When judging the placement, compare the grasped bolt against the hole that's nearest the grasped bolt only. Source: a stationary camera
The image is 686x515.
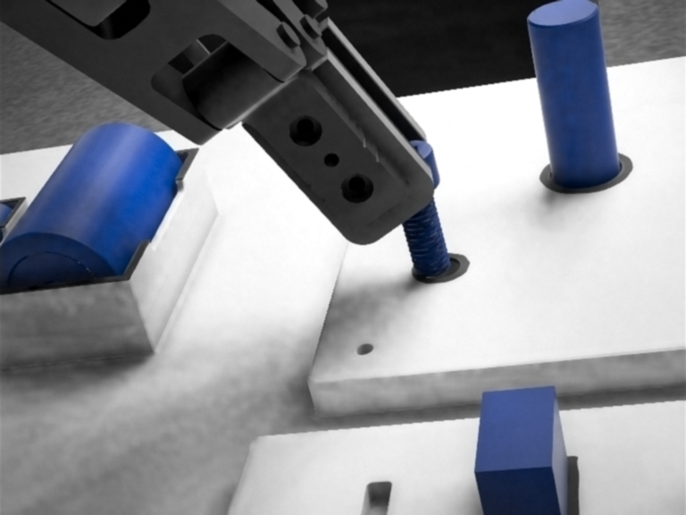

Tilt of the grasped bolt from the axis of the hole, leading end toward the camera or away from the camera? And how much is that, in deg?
1° toward
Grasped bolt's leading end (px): (432, 268)
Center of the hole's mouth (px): (440, 267)
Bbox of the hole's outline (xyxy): [420, 257, 460, 278]
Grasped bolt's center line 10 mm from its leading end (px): (422, 229)
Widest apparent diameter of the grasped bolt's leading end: 37 px
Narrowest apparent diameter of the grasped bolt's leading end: 18 px
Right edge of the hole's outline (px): (460, 263)
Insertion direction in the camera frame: [0.22, 0.85, 0.48]
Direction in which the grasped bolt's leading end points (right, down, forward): [0.26, 0.85, 0.46]
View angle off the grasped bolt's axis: 61°

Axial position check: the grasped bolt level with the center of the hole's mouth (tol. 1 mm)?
Yes
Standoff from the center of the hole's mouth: 0.5 mm
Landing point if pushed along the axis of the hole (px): (433, 269)
